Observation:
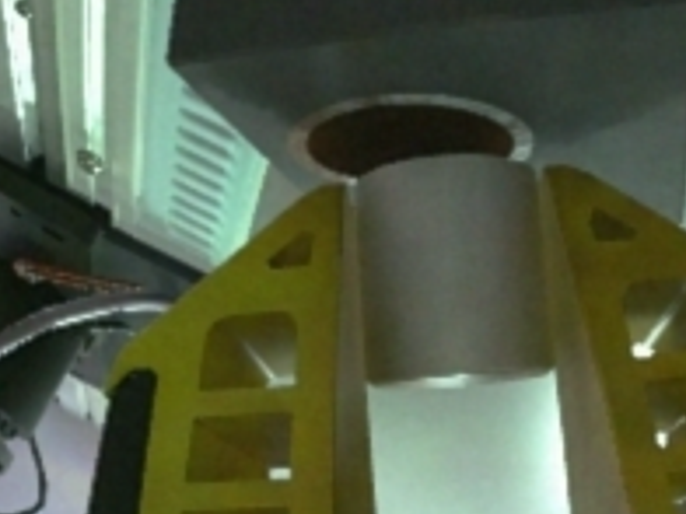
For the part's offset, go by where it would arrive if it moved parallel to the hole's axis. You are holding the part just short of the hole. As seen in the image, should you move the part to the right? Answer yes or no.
No
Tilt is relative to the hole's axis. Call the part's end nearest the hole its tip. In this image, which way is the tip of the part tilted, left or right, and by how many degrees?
Left, 4 degrees
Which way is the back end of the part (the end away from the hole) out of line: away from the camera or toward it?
Away from the camera
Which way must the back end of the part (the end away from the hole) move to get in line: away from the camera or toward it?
Toward it
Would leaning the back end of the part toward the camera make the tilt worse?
No
